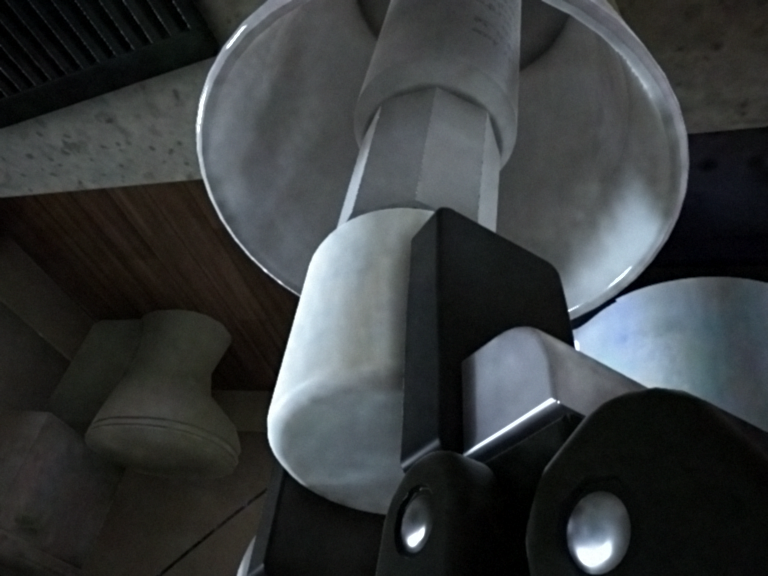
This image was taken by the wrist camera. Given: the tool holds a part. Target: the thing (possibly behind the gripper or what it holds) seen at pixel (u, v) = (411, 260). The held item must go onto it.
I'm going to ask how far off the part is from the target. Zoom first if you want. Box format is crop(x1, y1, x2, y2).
crop(220, 166, 630, 576)
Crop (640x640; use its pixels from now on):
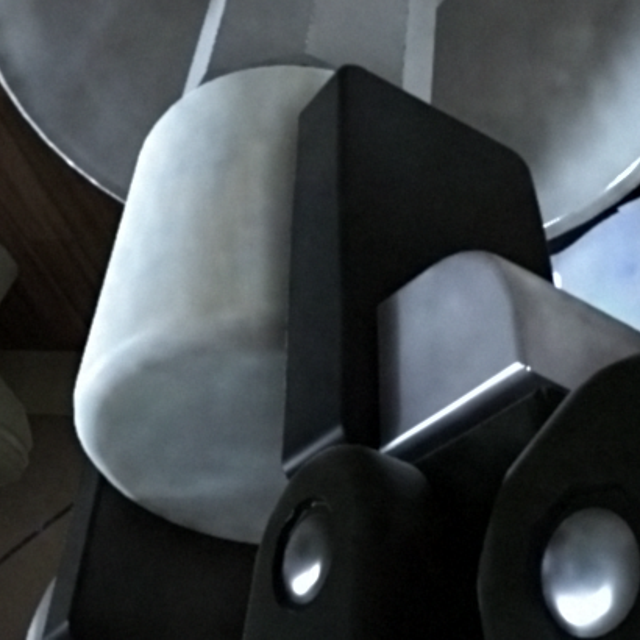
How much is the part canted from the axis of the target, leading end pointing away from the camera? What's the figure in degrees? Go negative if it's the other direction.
9
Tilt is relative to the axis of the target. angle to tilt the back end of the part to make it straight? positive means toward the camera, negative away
-9°
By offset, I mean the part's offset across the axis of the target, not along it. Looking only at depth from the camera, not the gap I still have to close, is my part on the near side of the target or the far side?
It's on the far side.
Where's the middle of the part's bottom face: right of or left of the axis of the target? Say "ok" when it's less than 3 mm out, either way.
ok
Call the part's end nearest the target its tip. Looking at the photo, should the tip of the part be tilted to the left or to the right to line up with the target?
To the right.
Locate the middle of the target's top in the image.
(298, 147)
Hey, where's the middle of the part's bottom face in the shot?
(293, 186)
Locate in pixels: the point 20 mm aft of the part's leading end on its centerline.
(278, 327)
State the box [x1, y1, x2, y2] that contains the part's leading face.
[143, 58, 448, 289]
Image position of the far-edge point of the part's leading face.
(276, 287)
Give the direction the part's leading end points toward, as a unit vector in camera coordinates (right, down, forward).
[0.10, -0.67, 0.74]
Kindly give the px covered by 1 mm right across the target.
8.8
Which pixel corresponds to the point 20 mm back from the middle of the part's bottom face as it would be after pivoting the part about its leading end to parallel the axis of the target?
(265, 344)
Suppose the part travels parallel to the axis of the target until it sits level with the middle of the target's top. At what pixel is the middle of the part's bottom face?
(299, 152)
